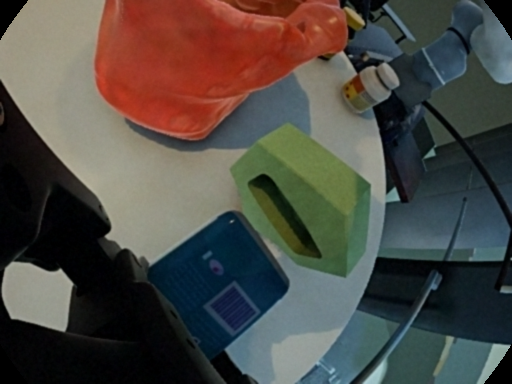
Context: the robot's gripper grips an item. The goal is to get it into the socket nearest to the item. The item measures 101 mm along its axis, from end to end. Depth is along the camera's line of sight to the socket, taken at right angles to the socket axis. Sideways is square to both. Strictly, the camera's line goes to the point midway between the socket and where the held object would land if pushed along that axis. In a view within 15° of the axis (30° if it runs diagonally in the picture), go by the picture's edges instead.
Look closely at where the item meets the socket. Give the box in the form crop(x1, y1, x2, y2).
crop(120, 150, 340, 370)
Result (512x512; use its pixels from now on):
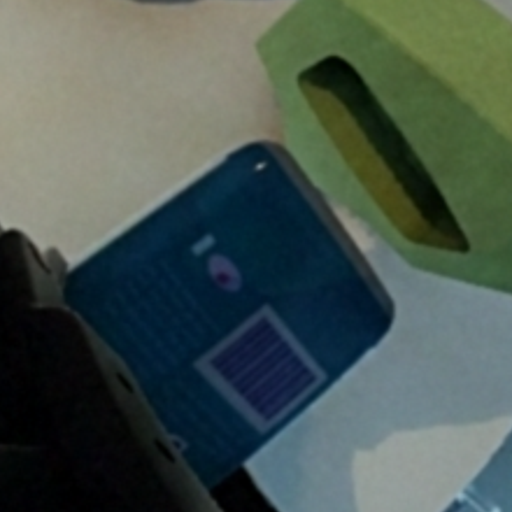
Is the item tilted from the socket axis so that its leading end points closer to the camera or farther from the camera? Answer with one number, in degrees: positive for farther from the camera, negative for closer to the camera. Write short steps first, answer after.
If it were straight, the item would be seen about 77° from end-on
It's seen about 72° from end-on
Its rear end leans 77 - 72 = 5° closer to the camera, so its leading end points farther from the camera
Final answer: 5
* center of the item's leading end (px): (320, 227)
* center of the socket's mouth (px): (379, 162)
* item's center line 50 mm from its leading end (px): (163, 355)
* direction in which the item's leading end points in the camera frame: [0.72, -0.52, 0.46]
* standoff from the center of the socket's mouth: 25.4 mm
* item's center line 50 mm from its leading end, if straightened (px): (165, 354)
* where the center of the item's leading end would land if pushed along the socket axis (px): (389, 166)
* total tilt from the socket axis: 5°
